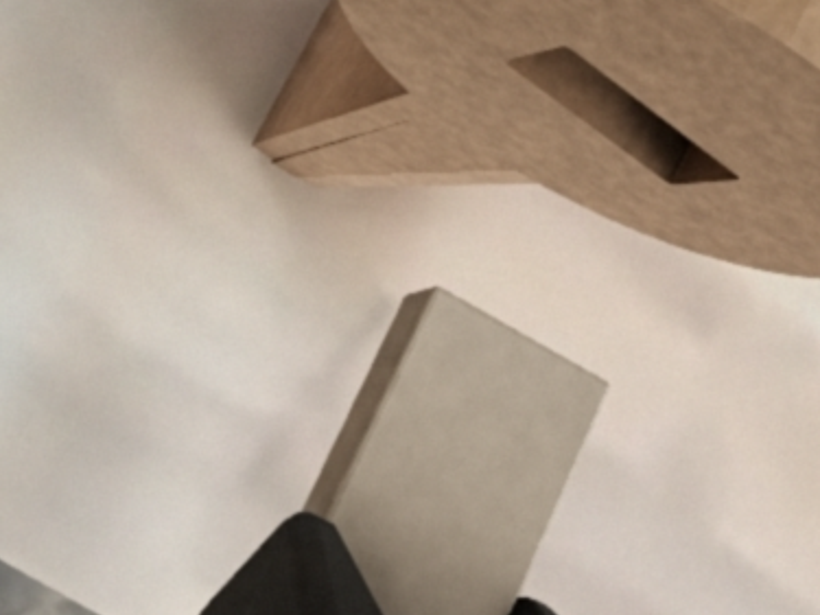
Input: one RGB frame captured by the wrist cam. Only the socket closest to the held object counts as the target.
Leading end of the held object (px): (508, 338)
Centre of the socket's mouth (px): (622, 120)
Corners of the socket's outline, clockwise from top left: (502, 61), (566, 45), (742, 179), (670, 184)
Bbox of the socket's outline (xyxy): [502, 45, 742, 184]
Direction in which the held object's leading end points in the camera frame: [0.40, -0.89, 0.23]
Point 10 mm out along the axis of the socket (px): (573, 218)
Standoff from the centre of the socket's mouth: 2.2 cm
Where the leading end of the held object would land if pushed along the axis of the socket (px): (617, 119)
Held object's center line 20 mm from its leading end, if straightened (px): (404, 549)
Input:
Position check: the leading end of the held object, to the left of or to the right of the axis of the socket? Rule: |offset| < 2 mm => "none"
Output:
none
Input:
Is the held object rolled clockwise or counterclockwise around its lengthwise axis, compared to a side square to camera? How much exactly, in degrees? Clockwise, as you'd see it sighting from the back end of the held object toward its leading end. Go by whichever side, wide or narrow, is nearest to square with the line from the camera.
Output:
Clockwise, 19.4 degrees
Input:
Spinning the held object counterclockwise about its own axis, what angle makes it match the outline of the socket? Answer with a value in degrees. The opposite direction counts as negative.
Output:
-8.1
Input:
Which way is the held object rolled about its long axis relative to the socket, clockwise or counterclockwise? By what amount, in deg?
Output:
Counterclockwise, 8.1 degrees
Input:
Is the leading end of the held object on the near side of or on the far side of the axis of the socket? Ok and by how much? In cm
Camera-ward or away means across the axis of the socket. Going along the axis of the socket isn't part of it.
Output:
0.0 cm
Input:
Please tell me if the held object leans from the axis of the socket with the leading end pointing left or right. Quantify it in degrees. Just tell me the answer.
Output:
Left, 1.8 degrees
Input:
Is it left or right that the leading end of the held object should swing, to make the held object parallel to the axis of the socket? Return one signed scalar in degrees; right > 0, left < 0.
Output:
1.8
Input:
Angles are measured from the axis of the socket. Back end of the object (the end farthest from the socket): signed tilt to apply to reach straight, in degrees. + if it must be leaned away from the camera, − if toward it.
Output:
2.8°
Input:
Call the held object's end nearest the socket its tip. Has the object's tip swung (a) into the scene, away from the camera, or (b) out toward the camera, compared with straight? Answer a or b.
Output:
a
